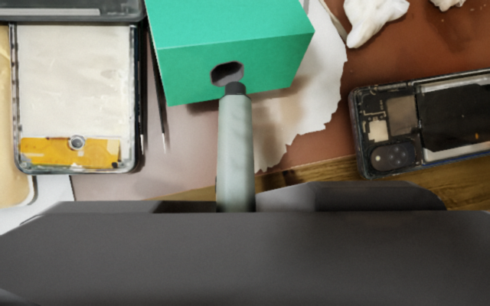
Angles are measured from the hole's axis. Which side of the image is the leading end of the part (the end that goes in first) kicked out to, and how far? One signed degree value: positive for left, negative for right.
-14°

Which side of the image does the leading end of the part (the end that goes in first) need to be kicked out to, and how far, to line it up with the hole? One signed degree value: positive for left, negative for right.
14°

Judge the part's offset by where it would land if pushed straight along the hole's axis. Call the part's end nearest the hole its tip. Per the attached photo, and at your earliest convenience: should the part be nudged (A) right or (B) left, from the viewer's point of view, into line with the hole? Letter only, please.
B

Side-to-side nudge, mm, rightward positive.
-1.8 mm

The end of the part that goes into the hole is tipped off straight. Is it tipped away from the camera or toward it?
away

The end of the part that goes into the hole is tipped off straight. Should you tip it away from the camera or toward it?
toward

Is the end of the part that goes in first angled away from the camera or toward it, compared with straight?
away

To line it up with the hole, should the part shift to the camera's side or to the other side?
the other side

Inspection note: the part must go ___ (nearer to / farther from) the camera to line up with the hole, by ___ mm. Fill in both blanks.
Farther from, 2.2 mm

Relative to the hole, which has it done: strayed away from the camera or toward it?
toward
